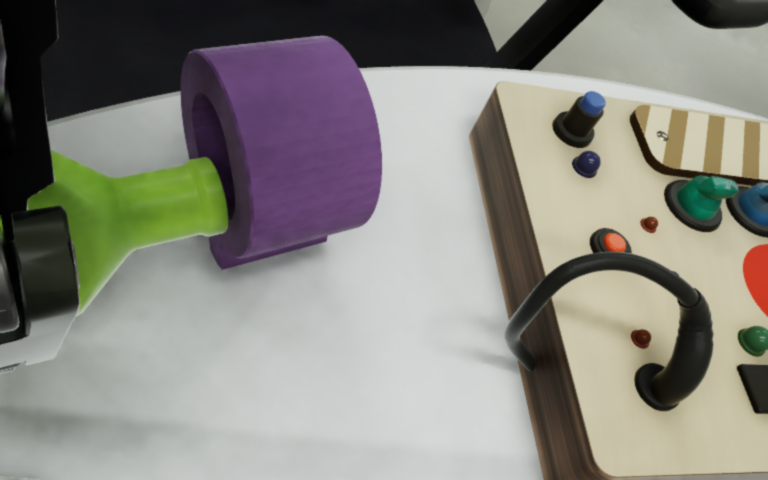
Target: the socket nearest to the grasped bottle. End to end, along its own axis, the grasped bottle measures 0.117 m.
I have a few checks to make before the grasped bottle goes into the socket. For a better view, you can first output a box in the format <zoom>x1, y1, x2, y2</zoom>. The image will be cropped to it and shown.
<zoom>10, 0, 320, 310</zoom>
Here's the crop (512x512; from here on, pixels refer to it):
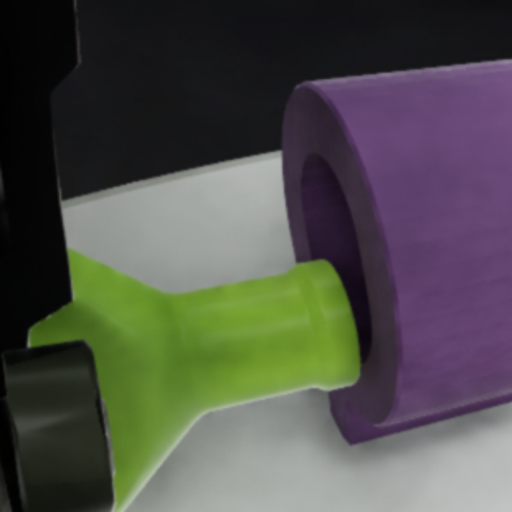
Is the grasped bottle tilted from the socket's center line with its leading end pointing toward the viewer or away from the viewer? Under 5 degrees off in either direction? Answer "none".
none
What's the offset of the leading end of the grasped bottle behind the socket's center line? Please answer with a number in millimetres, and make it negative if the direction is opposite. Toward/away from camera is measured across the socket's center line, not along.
-1.3
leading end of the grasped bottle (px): (339, 322)
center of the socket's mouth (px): (334, 261)
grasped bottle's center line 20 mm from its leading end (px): (214, 349)
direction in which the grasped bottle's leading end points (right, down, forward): [0.86, -0.24, 0.44]
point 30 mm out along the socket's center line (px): (142, 297)
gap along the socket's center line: 1.9 mm
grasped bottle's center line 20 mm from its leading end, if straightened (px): (214, 349)
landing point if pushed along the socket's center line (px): (350, 319)
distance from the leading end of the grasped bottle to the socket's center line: 10.0 mm
